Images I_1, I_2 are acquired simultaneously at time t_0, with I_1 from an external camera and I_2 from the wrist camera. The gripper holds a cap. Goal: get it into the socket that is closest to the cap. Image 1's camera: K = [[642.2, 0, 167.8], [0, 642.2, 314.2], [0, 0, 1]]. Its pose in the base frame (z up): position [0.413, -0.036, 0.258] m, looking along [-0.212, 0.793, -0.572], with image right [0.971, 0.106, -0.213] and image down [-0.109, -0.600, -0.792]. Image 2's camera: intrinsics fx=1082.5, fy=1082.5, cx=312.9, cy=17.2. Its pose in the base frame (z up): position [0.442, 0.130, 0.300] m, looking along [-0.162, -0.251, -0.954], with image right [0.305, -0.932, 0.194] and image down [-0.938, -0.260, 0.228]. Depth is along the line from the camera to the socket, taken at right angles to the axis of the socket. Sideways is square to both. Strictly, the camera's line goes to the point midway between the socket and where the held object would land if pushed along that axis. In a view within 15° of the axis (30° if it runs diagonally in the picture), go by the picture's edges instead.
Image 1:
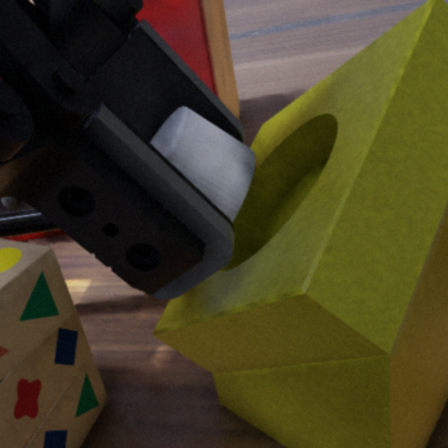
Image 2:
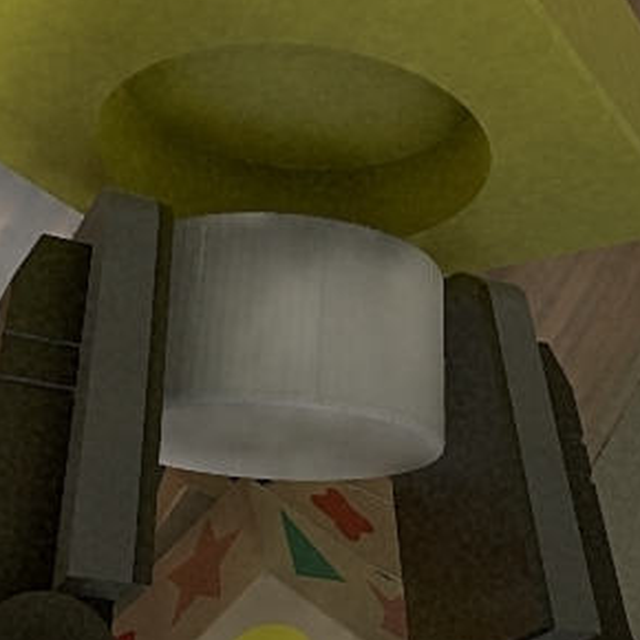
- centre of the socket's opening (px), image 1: x=269, y=192
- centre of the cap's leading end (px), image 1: x=208, y=219
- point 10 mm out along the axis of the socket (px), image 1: x=235, y=166
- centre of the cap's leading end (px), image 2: x=280, y=275
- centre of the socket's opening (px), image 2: x=291, y=160
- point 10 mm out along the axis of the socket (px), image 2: x=284, y=245
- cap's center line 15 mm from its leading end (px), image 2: x=270, y=412
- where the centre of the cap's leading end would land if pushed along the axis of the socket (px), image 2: x=285, y=216
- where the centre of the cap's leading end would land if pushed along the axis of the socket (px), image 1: x=233, y=237

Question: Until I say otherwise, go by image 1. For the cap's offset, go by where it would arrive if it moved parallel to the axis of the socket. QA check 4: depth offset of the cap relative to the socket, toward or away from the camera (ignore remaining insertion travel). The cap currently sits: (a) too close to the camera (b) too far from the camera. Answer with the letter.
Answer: b

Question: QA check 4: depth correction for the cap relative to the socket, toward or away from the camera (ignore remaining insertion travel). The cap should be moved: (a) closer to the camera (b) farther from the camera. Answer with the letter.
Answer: a

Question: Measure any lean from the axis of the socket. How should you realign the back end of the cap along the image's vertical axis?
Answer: Tilt it up

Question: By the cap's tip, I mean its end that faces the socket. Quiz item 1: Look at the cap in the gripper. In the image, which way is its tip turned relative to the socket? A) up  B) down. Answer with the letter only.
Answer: A
